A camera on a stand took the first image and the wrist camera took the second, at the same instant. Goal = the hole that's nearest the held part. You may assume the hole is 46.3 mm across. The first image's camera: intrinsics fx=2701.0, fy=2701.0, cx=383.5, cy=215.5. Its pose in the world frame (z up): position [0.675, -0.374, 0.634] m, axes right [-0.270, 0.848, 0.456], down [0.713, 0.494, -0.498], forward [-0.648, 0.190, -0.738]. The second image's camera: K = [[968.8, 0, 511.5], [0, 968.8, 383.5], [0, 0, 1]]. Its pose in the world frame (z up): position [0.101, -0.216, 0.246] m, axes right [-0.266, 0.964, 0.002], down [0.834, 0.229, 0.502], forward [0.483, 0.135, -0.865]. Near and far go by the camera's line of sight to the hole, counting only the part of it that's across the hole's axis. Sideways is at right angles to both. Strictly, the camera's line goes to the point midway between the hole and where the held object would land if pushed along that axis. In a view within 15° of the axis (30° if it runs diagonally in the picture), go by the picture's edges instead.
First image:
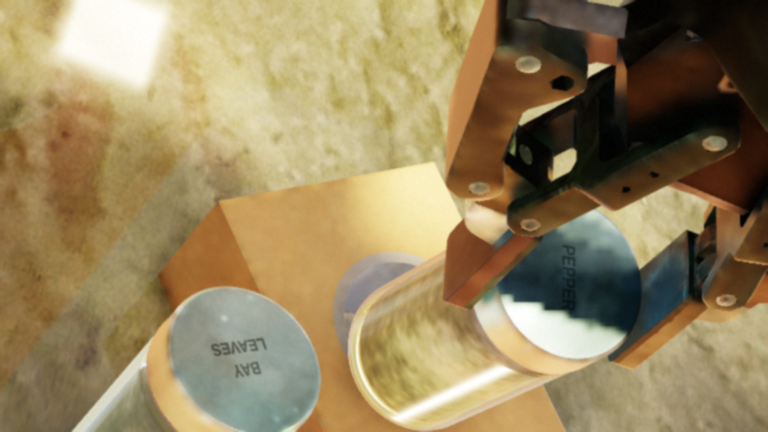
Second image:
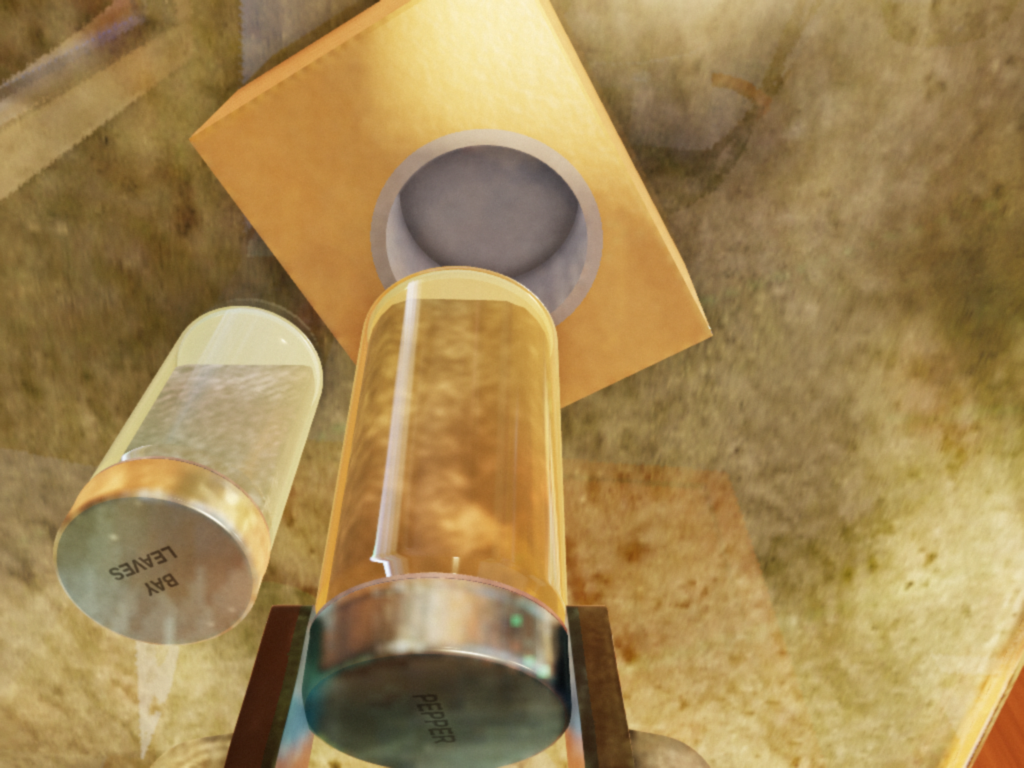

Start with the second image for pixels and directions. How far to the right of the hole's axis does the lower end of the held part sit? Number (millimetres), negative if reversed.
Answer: -4.3
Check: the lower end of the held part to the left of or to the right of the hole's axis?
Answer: Left
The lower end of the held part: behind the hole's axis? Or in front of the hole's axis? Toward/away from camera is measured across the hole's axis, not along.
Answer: Behind
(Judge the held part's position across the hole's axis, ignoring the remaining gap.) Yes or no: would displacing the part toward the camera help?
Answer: Yes
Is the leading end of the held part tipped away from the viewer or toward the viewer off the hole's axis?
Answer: Toward
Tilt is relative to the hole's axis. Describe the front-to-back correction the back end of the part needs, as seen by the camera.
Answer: Leaning toward the camera
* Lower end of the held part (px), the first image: x=414, y=356
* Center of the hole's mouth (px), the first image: x=414, y=331
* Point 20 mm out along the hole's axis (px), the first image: x=446, y=299
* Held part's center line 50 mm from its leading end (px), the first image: x=494, y=316
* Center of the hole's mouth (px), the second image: x=486, y=244
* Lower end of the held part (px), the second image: x=460, y=335
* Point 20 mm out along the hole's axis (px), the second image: x=484, y=280
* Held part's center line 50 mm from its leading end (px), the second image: x=449, y=512
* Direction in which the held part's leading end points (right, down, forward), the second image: [0.01, -0.71, 0.70]
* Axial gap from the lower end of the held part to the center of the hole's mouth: 12.2 mm
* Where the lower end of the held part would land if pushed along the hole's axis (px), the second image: x=463, y=312
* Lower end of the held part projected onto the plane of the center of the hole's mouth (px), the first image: x=394, y=376
